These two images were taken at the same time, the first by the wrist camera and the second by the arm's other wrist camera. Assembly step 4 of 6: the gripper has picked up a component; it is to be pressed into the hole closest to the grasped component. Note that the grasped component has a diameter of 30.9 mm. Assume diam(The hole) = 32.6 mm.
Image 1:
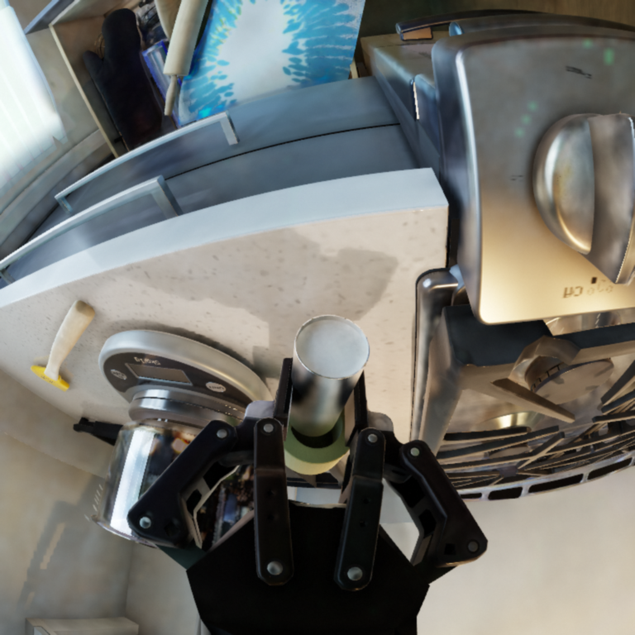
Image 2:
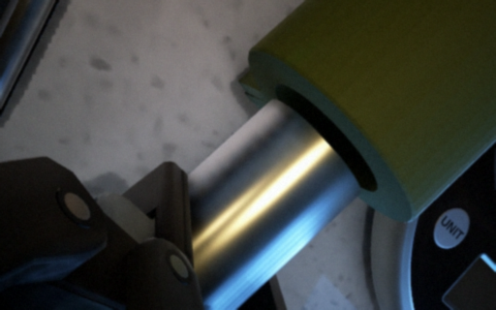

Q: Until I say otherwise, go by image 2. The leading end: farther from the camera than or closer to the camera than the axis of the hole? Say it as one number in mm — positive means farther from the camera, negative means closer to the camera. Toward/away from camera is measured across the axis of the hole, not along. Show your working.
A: Image 2: leading end at (314, 147), hole at (323, 138)
Image 1: leading end at (312, 413), hole at (316, 423)
Let g be the gap along the axis, d the offset away from image 2's camera, and s the offset downward in image 2
s ≈ -0.1 mm
In image 2 it looks 2.9 mm out along the axis: 0.98 g + 0.21 d = 2.9
In image 1 it looks -4.6 mm across the axis (right is positive): -0.7 d - 0.72 s = -4.6
Solving: g = 1.5 mm, d = 6.7 mm
=> 6.7
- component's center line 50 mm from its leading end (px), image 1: (323, 377)
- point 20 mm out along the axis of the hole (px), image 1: (320, 412)
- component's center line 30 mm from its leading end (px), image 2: (222, 231)
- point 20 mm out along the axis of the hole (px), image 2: (259, 198)
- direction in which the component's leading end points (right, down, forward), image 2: [0.74, -0.67, 0.07]
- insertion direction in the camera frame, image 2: [0.74, -0.67, 0.07]
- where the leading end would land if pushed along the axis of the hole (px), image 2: (319, 142)
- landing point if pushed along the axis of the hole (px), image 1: (312, 413)
